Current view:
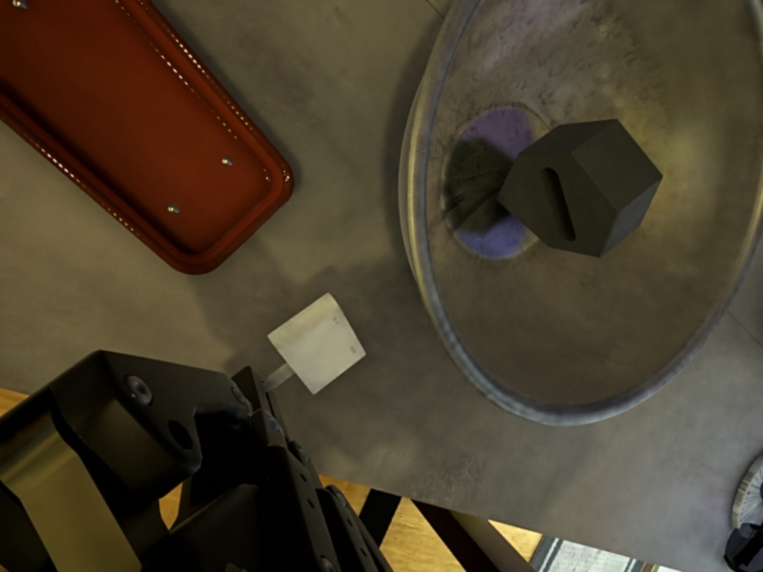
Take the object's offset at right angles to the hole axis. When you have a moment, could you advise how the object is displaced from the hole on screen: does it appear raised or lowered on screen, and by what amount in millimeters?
Raised, 12.8 mm
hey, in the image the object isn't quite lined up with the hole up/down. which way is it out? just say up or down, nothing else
up
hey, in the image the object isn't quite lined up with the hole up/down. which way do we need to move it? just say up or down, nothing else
down
